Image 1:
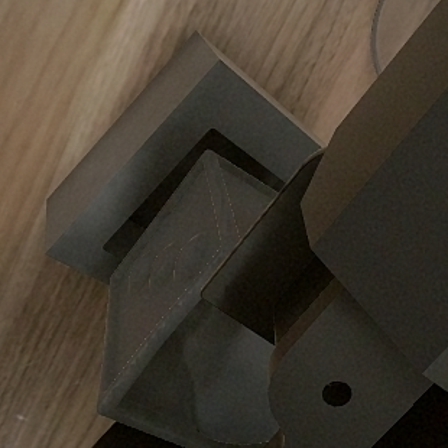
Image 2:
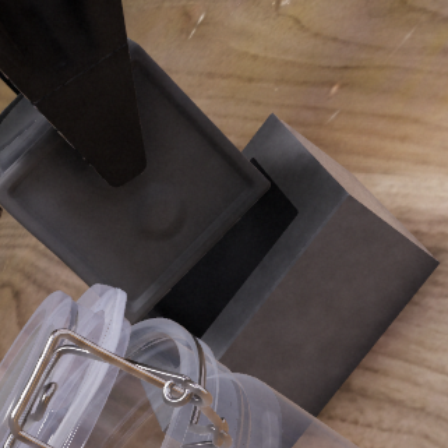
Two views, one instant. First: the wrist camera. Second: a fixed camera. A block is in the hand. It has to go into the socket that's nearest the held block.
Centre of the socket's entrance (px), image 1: (215, 227)
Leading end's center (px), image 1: (225, 252)
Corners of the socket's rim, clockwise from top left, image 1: (212, 126), (318, 208), (218, 310), (100, 248)
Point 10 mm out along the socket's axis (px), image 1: (223, 244)
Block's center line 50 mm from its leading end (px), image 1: (252, 362)
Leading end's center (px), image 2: (178, 234)
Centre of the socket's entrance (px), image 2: (215, 259)
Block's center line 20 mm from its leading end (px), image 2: (130, 187)
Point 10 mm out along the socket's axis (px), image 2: (189, 240)
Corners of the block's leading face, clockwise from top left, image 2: (218, 149), (274, 186), (133, 329), (91, 279)
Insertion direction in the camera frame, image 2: [0.73, 0.50, 0.46]
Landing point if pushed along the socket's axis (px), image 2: (214, 259)
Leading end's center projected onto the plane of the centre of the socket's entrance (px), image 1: (215, 228)
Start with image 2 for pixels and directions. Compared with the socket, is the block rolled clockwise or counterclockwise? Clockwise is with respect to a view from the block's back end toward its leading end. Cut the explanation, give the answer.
Counterclockwise
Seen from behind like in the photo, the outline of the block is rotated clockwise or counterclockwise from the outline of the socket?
counterclockwise
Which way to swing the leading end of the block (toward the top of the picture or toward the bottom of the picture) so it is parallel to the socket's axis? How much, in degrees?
Up, 9.3°
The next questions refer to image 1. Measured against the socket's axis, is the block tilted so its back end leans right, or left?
Left
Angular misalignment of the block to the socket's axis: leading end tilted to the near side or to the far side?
Far side
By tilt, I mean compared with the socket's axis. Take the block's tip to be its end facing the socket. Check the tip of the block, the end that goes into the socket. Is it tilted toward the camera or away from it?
Away from it
